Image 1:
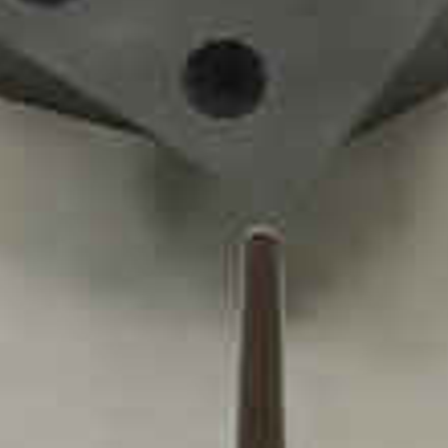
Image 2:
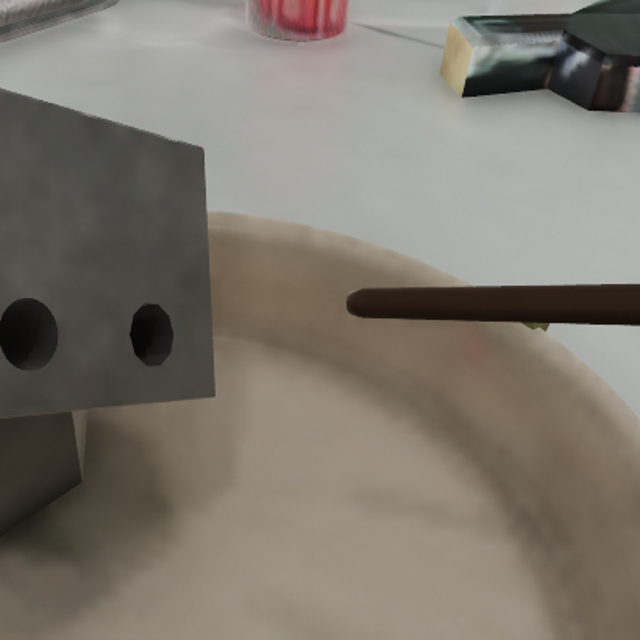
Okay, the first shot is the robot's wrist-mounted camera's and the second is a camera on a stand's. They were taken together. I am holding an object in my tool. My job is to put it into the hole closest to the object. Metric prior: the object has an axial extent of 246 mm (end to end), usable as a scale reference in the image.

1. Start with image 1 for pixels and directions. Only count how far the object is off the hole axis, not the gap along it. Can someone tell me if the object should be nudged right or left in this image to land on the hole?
It should be nudged left.

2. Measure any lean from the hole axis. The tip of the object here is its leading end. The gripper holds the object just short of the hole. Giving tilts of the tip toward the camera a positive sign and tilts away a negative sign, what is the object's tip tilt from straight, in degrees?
+7°

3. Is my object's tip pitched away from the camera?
No.
